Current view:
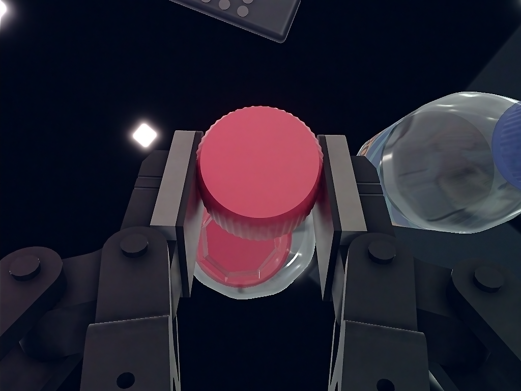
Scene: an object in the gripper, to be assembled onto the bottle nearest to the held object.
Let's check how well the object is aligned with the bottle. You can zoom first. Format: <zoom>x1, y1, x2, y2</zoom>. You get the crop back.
<zoom>130, 50, 420, 340</zoom>
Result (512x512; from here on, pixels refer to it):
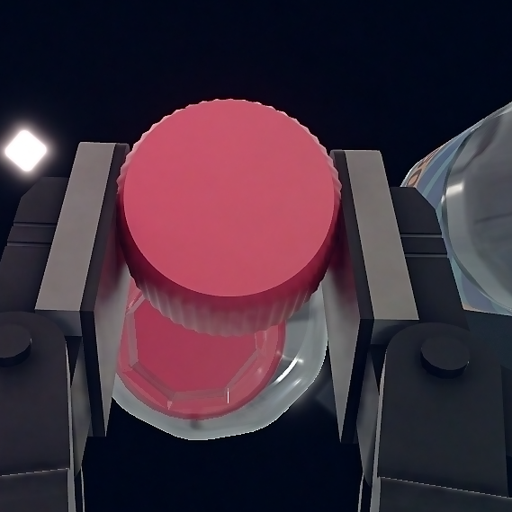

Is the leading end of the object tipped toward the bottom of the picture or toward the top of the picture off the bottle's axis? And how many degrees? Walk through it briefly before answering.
Leading end at (227, 234)
10 mm back along its center line: (228, 210)
If it were straight, that would be at (227, 230)
The difference has a component of 20.1 px toward the top of the picture
At about 7.43 px/mm, that's 20.1 / 7.43 = 2.7 mm
Its back end leans asin(2.7 / 10) = 16° that way, so its leading end points toward the bottom of the picture
=> 16° down

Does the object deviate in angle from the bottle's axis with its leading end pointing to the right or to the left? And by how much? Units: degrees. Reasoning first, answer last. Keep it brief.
Leading end at (227, 234)
10 mm back along its center line: (228, 210)
If it were straight, that would be at (227, 230)
The difference has a component of 1.3 px to the right
At about 7.45 px/mm, that's 1.3 / 7.45 = 0.2 mm
Its back end leans asin(0.2 / 10) = 1° that way, so its leading end points to the left
=> 1° left

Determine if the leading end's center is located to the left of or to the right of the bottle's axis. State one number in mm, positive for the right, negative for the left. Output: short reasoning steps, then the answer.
Leading end at (227, 234), bottle at (191, 335)
Gap along the axis ≈ 14.7 mm
Pushed straight on, it lands at (228, 238)
Its miss has a component of 36.9 px to the right
Scale that way ≈ 6.24 px/mm
Offset = 36.9 / 6.24 = 5.9 mm
=> 5.9

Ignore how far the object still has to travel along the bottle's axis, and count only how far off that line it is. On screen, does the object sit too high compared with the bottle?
Yes
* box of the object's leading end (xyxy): [123, 138, 332, 336]
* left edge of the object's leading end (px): (122, 233)
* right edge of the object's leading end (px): (332, 234)
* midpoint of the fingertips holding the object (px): (227, 224)
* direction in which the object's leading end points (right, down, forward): [-0.01, 0.29, 0.96]
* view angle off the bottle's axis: 4°
